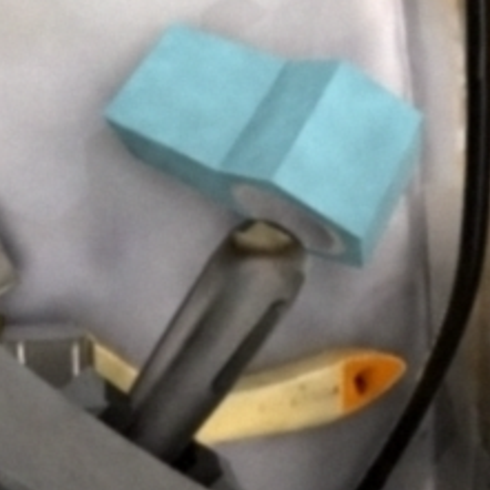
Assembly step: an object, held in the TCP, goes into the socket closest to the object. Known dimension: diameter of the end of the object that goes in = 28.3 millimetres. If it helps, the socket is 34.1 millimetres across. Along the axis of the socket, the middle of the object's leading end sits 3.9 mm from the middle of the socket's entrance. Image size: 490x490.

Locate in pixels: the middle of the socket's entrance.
[286, 221]
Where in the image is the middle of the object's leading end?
[283, 228]
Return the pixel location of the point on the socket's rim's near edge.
[294, 207]
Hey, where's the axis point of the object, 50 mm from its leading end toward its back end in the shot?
[192, 368]
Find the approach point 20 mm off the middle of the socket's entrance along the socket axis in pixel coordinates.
[254, 275]
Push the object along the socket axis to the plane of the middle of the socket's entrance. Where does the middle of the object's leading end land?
[289, 218]
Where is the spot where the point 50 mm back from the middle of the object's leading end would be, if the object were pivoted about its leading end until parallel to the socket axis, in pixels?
[195, 370]
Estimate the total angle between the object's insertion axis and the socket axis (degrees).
1°
